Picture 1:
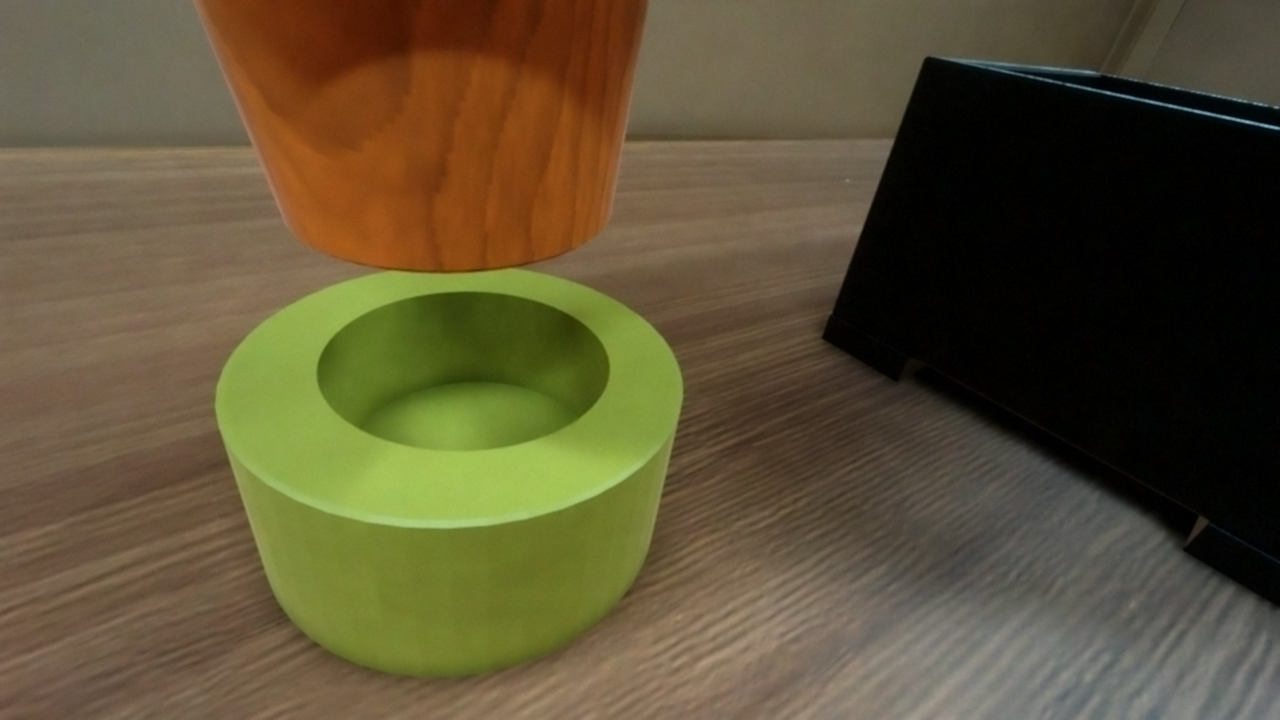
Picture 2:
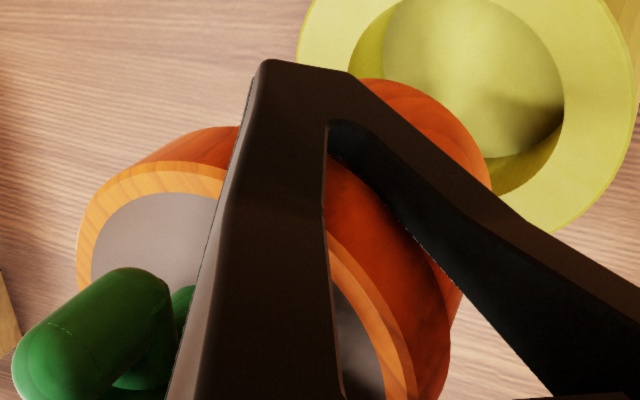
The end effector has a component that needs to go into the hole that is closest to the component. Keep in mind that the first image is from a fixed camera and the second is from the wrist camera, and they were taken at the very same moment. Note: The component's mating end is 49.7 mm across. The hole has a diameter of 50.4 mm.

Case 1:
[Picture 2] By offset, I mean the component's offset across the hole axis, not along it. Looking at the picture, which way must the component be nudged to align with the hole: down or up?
Up
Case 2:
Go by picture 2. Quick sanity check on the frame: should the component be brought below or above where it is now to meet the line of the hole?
Above
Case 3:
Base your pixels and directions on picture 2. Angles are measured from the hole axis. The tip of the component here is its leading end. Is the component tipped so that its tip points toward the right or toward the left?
Its tip points toward the right.
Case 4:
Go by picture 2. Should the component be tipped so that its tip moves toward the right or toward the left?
Its tip should move toward the left.
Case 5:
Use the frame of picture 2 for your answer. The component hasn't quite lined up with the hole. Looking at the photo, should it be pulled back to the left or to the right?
It should be pulled back to the right.
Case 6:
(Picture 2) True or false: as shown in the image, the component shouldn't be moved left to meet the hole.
True
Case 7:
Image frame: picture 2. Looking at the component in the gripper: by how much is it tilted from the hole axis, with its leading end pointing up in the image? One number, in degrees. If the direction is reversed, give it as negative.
-1
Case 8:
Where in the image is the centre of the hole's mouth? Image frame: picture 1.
(472, 356)
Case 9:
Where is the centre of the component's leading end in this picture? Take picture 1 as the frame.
(458, 209)
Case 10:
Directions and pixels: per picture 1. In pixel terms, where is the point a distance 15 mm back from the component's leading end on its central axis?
(448, 99)
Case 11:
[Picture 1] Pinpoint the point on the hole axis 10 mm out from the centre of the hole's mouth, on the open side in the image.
(471, 308)
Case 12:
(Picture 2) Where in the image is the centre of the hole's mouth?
(448, 103)
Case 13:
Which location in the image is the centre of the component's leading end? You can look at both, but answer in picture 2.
(385, 182)
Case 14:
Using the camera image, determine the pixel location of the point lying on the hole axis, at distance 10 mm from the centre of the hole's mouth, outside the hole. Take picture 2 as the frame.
(435, 121)
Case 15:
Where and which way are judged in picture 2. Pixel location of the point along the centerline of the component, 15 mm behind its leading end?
(352, 217)
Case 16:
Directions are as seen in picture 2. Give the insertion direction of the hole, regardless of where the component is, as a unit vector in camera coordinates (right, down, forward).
[0.42, -0.48, 0.77]
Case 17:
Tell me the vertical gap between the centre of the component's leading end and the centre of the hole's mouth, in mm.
30.0
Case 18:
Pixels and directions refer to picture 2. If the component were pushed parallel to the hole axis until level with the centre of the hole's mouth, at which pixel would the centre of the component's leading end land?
(431, 123)
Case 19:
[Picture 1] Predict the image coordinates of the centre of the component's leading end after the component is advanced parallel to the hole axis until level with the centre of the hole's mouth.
(463, 377)
